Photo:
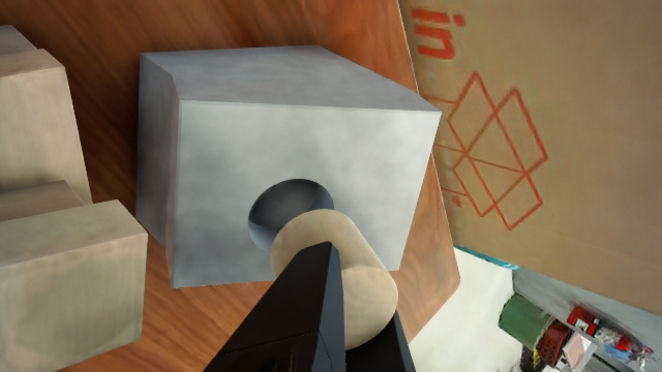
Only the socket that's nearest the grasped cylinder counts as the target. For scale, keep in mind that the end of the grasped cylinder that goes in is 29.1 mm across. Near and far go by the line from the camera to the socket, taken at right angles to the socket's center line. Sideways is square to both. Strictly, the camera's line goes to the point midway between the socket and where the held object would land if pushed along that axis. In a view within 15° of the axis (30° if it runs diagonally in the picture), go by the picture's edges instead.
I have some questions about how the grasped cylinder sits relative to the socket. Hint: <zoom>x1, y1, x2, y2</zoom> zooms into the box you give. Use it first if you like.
<zoom>210, 130, 430, 350</zoom>
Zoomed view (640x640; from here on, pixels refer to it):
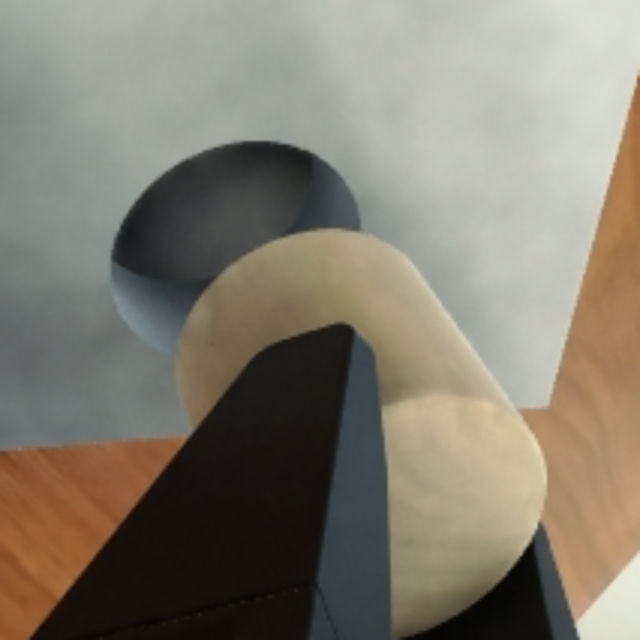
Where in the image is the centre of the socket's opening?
[238, 255]
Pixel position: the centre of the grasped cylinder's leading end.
[304, 343]
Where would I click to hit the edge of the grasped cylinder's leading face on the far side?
[350, 430]
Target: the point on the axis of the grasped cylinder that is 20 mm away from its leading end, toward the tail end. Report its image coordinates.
[370, 458]
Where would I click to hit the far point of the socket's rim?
[286, 343]
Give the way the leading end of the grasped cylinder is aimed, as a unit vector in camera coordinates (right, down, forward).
[-0.34, -0.47, 0.81]
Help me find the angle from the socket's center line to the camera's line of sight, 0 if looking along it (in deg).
36
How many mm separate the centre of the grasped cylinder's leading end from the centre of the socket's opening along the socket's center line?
17.6 mm
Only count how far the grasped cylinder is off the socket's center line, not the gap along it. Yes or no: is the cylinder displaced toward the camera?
No
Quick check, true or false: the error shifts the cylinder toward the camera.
False
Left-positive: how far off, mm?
-1.8 mm
